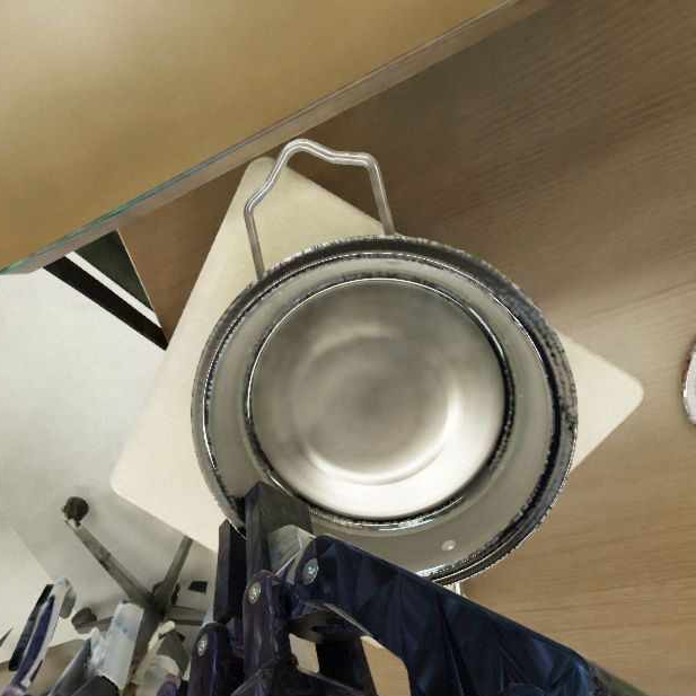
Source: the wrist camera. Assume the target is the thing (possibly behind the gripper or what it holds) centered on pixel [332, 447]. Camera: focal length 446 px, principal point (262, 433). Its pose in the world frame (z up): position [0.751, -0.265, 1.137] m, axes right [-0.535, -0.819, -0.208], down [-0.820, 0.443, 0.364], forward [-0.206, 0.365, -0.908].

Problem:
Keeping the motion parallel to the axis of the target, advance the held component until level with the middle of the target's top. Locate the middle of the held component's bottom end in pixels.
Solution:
(367, 393)
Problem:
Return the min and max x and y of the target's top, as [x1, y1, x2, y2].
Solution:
[103, 145, 657, 655]
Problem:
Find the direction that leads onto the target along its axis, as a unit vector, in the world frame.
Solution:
[0.00, 0.00, -1.00]
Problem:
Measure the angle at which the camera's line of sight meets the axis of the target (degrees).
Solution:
23.5
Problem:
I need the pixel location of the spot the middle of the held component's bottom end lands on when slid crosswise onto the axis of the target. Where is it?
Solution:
(328, 468)
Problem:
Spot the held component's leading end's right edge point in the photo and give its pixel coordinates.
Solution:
(510, 423)
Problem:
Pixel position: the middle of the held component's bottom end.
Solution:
(368, 409)
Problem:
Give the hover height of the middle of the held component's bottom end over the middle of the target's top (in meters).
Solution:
0.0184
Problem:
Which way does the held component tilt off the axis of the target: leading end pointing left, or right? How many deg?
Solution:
4.4 degrees right
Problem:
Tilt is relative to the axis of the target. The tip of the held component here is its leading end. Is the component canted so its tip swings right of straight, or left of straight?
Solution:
Right
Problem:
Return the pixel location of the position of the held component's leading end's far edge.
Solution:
(355, 522)
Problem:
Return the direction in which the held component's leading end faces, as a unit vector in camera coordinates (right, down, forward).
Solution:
[0.28, -0.30, 0.91]
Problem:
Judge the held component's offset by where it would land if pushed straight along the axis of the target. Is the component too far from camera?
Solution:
No
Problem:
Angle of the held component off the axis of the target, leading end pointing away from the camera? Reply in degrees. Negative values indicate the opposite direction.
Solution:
3.2
